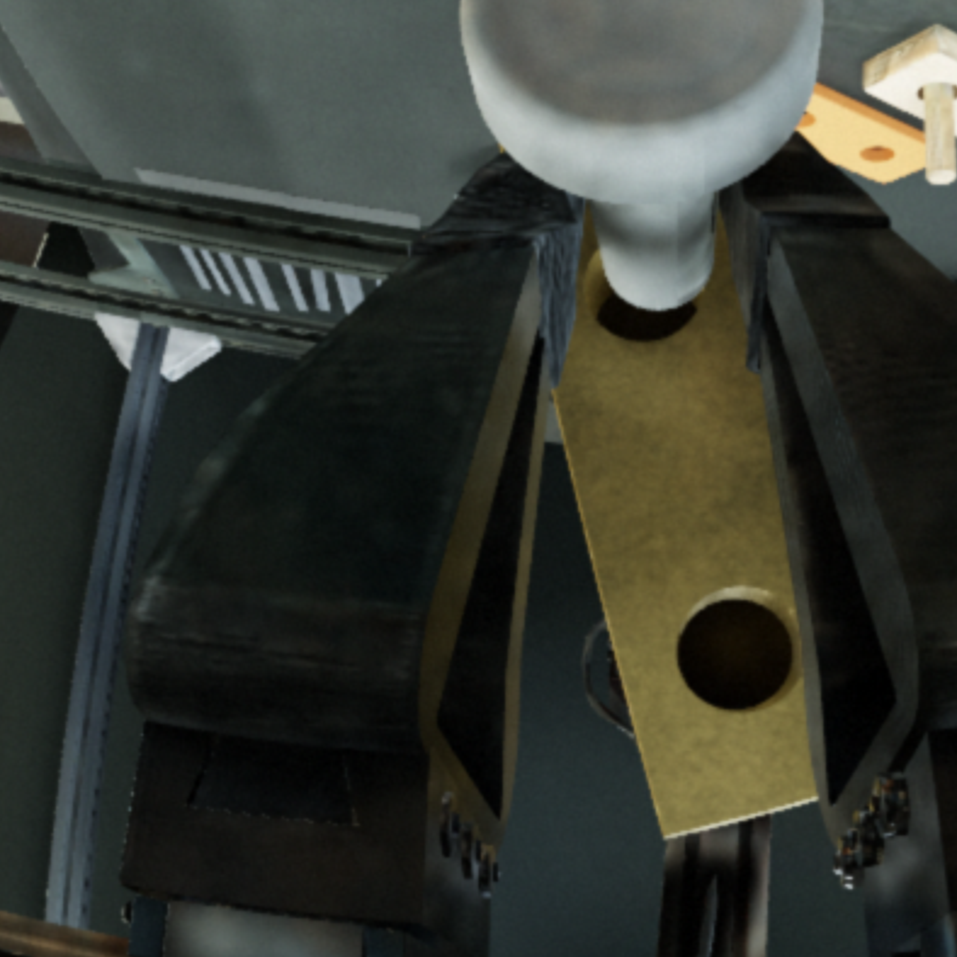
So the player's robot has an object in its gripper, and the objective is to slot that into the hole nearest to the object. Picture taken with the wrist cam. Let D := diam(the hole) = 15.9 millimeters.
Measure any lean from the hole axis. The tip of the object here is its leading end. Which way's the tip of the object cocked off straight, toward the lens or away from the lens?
Toward
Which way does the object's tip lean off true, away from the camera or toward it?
Toward
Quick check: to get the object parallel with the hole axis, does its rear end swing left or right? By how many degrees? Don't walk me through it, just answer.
0°
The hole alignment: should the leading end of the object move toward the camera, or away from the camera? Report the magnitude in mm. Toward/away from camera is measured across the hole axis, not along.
toward, 0.2 mm
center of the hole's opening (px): (643, 284)
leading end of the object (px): (658, 260)
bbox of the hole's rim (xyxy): [584, 229, 703, 341]
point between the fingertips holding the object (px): (653, 119)
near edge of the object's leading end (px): (662, 311)
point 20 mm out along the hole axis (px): (638, 227)
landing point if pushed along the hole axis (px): (659, 281)
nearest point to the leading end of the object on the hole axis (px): (641, 263)
